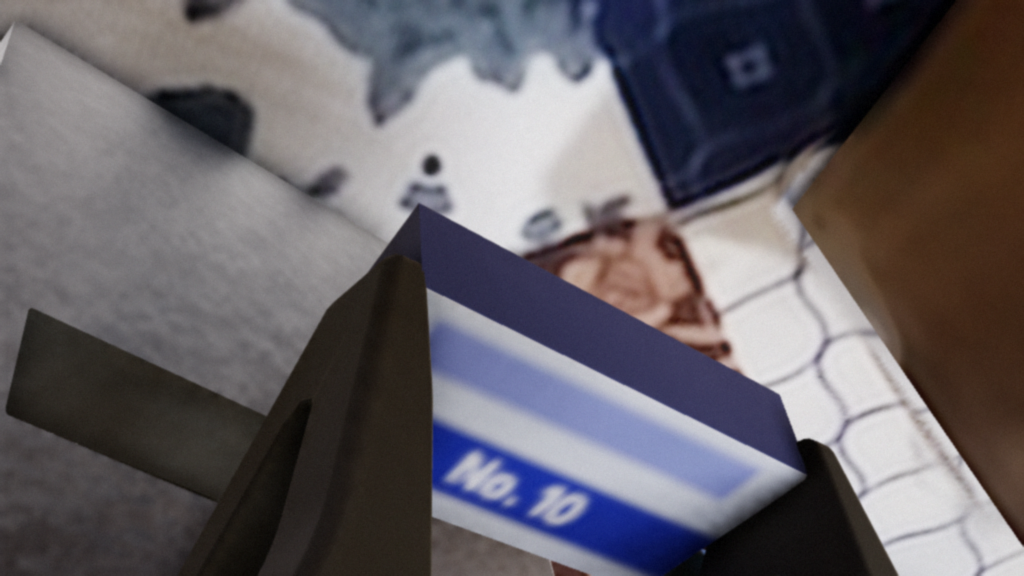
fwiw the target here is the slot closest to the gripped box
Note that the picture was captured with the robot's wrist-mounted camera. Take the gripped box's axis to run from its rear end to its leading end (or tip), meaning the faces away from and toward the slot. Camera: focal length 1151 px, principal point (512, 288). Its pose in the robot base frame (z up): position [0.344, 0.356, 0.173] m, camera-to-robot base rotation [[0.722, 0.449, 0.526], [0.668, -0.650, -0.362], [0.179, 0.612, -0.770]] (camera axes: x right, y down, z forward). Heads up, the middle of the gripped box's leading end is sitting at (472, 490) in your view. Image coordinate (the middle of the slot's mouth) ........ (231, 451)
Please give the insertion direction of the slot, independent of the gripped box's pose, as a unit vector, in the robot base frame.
[0.00, -1.00, 0.00]
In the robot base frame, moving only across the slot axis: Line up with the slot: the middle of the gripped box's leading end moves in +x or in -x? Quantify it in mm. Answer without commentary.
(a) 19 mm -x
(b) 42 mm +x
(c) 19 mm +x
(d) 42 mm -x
a
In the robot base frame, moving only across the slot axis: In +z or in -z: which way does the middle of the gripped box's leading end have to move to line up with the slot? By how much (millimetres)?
13 mm -z
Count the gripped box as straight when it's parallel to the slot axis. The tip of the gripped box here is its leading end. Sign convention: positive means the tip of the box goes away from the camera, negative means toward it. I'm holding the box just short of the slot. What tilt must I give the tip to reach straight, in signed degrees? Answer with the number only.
-8
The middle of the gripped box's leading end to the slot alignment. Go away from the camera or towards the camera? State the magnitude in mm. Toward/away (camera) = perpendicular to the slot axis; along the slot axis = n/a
1 mm towards
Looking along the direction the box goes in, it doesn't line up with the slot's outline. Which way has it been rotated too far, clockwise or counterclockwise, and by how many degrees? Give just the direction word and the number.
clockwise 2
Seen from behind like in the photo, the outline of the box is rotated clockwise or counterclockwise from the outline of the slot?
clockwise
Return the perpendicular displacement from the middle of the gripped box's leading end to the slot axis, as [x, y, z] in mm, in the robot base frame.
[-19.3, 0.0, -12.7]
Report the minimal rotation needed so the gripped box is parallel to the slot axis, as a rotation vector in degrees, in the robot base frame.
[-5, 0, -6]
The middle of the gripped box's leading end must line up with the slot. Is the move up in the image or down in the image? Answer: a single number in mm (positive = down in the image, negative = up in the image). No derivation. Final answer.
-23
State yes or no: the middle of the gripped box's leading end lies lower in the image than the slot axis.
Yes
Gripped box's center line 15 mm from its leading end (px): (552, 415)
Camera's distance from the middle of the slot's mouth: 14.6 cm
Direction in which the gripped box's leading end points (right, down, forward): [-0.60, 0.63, 0.49]
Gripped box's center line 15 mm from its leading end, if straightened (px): (560, 411)
